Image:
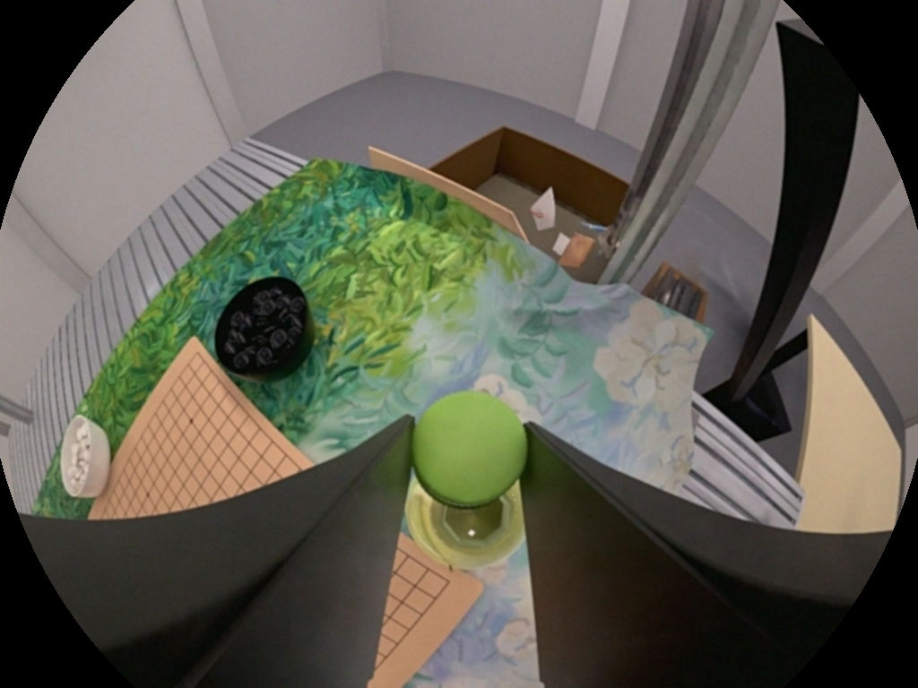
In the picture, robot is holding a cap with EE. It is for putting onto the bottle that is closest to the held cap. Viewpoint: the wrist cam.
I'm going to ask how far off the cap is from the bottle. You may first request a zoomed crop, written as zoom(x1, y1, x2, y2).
zoom(360, 320, 660, 620)
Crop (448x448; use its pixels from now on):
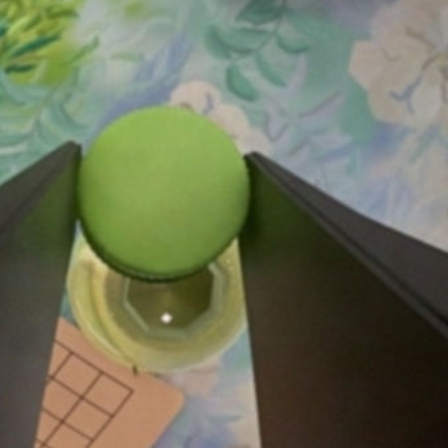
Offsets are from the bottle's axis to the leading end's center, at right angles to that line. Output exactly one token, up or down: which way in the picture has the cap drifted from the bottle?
up
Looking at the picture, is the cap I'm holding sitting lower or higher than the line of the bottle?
higher
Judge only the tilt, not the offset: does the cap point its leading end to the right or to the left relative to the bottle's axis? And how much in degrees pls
1° left
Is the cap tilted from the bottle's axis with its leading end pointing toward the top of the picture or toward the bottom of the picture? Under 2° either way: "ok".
ok
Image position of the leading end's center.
(158, 203)
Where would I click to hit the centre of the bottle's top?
(174, 291)
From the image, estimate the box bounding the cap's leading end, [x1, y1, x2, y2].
[77, 126, 237, 283]
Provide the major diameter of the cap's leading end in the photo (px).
160
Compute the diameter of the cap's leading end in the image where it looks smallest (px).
157
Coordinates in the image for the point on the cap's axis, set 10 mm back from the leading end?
(161, 196)
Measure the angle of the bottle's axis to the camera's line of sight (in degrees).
6
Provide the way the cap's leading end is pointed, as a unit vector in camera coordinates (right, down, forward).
[-0.04, 0.45, 0.89]
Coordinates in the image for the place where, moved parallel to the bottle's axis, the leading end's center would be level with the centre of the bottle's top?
(155, 211)
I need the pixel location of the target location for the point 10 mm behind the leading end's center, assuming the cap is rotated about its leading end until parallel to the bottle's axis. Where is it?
(160, 197)
